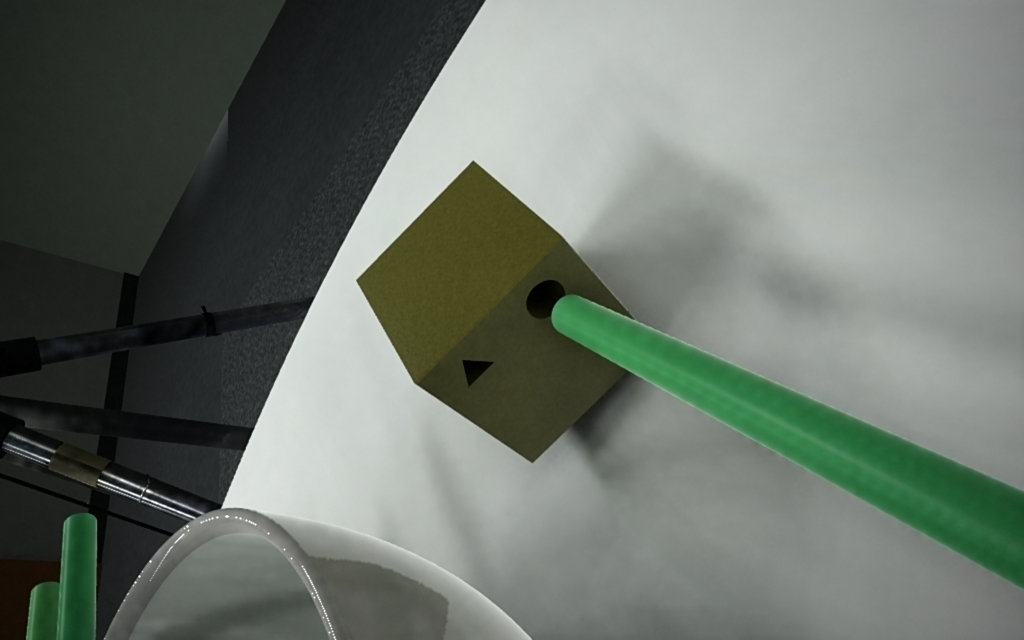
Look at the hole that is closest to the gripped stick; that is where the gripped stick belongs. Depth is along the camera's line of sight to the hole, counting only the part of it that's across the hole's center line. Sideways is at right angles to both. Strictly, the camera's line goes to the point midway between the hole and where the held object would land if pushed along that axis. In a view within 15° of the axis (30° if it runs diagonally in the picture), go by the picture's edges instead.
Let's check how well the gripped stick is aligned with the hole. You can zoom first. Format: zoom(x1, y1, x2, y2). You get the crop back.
zoom(440, 210, 660, 430)
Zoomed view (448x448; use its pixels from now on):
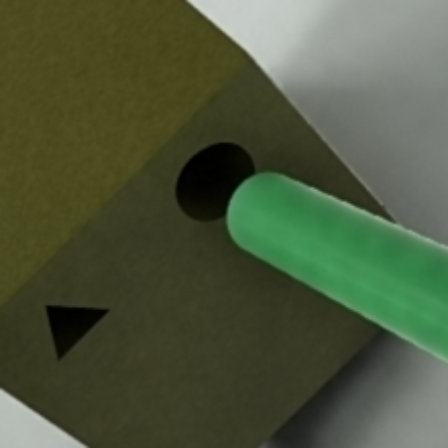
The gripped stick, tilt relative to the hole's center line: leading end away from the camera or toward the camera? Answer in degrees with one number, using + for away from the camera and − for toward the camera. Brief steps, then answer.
Leading end at (264, 212)
20 mm back along its center line: (380, 271)
If it were straight, that would be at (379, 329)
The difference has a component of 33.6 px toward the camera
At about 7.73 px/mm, that's 33.6 / 7.73 = 4.3 mm
Its tail end leans asin(4.3 / 20) = 12° that way, so its leading end points away from the camera
=> 12
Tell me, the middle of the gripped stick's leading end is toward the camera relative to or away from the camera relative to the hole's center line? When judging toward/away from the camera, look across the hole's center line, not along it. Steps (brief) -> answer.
Leading end at (264, 212), hole at (215, 182)
Gap along the axis ≈ 9.2 mm
Pushed straight in, it lands at (219, 167)
Its miss has a component of 8.6 px toward the camera
Scale that way ≈ 7.39 px/mm
Offset = 8.6 / 7.39 = 1.2 mm
=> Toward
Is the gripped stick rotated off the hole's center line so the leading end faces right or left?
Left
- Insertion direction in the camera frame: [-0.43, -0.50, 0.75]
